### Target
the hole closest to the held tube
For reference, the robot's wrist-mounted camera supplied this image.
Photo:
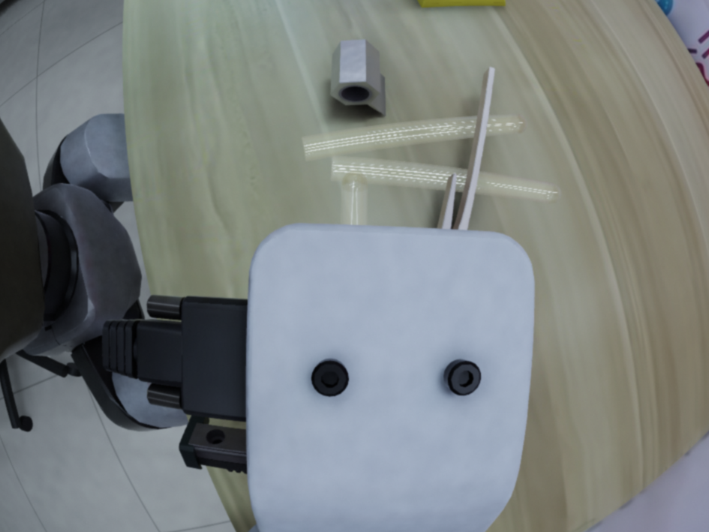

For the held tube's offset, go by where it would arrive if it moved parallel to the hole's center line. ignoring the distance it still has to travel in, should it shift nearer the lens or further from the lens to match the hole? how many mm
nearer the lens, 2.2 mm
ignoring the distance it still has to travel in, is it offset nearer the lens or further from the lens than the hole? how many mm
further from the lens, 2.2 mm
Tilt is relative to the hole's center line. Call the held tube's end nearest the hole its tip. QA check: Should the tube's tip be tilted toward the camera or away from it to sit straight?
The tip should be tilted 6° toward the camera.
